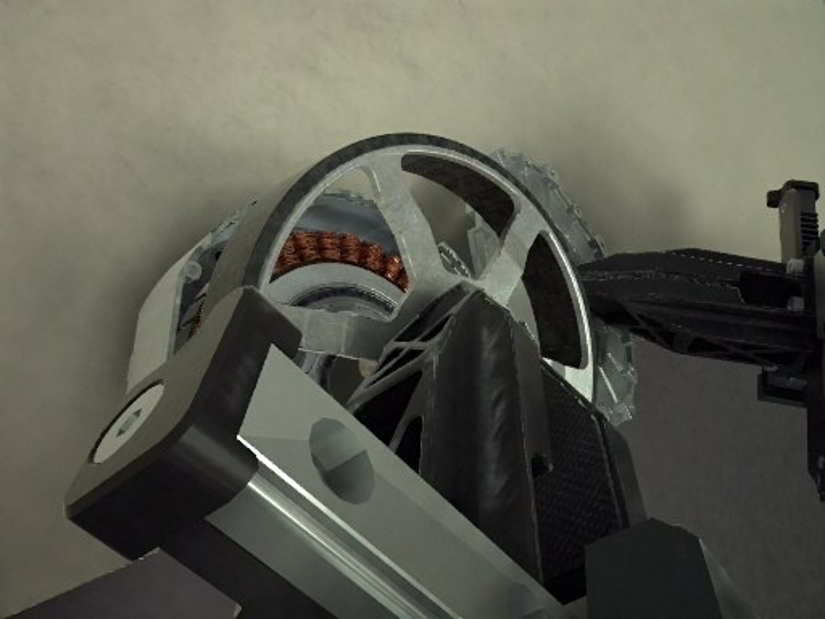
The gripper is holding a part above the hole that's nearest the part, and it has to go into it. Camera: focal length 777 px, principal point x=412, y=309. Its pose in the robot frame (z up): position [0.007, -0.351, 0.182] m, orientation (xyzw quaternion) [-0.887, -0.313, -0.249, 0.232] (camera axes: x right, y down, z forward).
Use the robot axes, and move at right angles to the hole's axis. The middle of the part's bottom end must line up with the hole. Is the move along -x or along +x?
+x
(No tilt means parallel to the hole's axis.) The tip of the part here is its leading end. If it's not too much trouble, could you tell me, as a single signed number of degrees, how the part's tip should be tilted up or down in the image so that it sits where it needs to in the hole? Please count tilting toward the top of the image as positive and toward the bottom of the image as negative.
-8.5°
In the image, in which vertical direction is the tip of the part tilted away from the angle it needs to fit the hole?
Up
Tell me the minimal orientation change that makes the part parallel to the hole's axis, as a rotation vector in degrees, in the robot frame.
[-6, -6, 0]
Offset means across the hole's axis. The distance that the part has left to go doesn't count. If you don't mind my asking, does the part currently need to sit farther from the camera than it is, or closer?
farther
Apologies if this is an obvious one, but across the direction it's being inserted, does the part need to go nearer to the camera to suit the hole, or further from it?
further
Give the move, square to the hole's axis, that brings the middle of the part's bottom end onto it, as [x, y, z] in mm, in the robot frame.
[5.5, 2.4, 0.0]
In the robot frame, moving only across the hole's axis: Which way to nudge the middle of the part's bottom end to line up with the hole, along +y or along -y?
+y
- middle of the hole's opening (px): x=358, y=385
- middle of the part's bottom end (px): x=370, y=365
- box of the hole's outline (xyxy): [330, 353, 385, 417]
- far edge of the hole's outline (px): x=383, y=376
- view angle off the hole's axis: 34.1°
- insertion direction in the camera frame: [-0.59, 0.26, 0.77]
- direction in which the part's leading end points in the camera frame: [-0.60, 0.11, 0.79]
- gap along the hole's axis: 14.2 mm
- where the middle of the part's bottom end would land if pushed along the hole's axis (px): x=336, y=377
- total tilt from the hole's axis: 8.7°
